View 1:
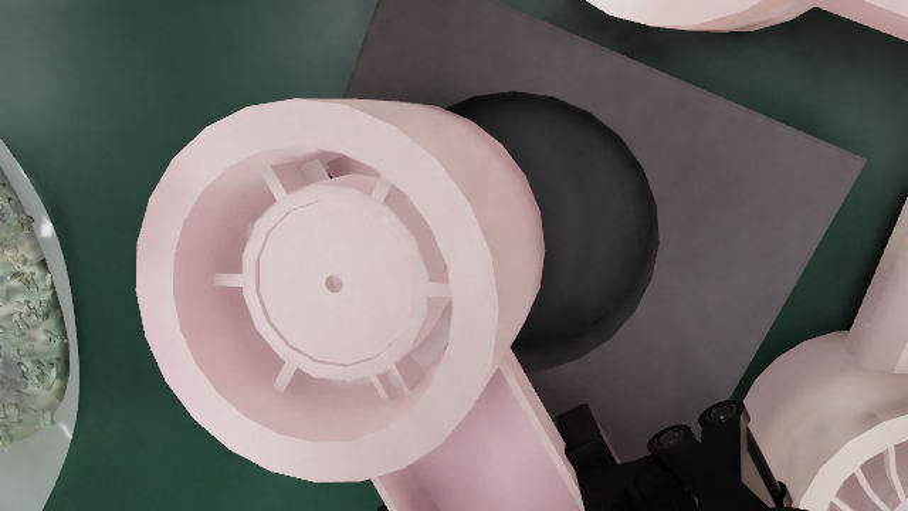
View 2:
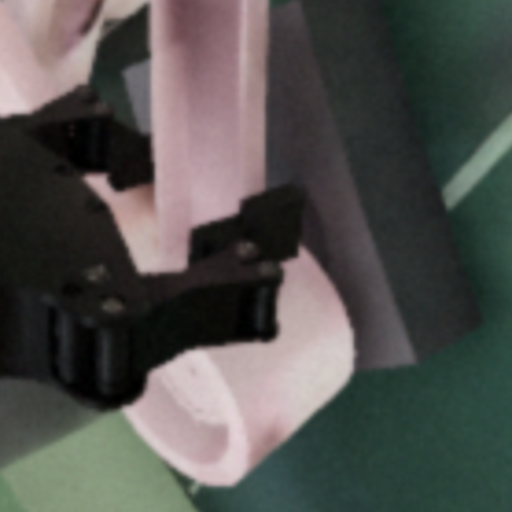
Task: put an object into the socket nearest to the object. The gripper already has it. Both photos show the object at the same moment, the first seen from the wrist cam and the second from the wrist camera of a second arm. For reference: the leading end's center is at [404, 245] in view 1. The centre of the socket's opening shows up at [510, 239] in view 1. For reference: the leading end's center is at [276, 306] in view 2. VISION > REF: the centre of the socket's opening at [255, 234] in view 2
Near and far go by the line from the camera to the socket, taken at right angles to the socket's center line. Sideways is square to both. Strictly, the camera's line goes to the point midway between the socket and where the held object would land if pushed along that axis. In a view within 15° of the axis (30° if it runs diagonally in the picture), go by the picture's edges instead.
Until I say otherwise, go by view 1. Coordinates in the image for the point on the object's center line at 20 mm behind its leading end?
[370, 264]
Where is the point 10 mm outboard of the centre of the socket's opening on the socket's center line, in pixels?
[508, 250]
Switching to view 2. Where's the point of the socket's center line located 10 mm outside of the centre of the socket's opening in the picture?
[231, 244]
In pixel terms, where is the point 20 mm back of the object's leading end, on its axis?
[231, 340]
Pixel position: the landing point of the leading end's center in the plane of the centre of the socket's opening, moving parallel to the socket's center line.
[295, 297]
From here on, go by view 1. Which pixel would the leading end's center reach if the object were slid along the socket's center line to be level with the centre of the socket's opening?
[410, 236]
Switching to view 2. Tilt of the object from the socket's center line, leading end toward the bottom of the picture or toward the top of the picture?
Up
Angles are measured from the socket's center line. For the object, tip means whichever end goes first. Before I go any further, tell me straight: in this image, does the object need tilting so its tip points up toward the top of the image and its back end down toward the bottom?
No
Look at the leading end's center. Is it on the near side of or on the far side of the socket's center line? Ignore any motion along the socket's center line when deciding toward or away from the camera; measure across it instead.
Near side
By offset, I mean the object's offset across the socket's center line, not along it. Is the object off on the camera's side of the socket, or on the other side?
the camera's side
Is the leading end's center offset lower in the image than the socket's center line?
Yes
